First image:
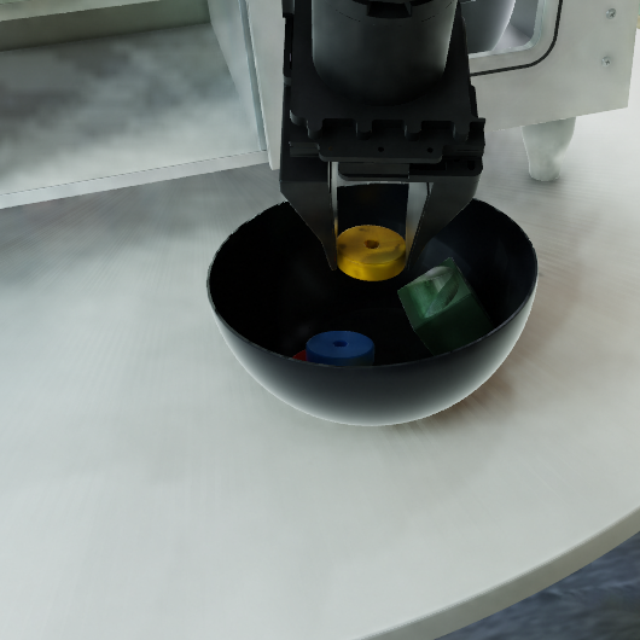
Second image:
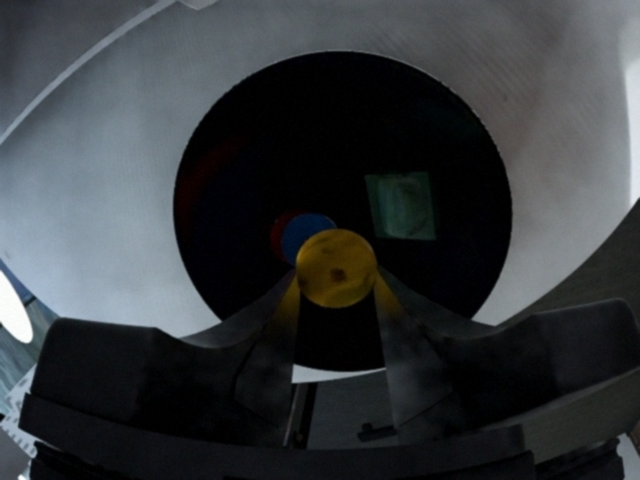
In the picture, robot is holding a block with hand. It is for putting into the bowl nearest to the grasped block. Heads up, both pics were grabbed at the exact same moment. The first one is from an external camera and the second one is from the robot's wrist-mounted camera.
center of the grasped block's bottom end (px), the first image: (370, 260)
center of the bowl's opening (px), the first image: (371, 260)
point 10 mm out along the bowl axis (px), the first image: (370, 244)
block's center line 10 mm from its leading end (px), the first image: (371, 244)
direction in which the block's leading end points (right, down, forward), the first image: [-0.07, 0.81, 0.58]
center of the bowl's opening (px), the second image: (337, 242)
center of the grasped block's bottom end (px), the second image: (335, 263)
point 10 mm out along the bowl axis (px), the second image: (335, 252)
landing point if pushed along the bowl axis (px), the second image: (336, 258)
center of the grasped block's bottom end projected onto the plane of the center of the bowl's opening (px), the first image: (370, 269)
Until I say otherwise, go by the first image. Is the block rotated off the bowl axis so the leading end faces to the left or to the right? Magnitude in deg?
7° left
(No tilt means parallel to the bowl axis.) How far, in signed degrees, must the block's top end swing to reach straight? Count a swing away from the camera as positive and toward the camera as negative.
+3°
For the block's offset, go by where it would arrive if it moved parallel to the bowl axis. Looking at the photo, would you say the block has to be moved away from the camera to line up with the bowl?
Yes
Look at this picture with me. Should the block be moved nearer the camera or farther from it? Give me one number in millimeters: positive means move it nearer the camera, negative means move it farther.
-8.3 mm
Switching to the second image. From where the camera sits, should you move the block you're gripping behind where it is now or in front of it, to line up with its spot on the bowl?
In front
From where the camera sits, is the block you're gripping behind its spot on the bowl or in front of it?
Behind
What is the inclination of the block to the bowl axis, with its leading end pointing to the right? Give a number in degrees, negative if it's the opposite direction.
-7
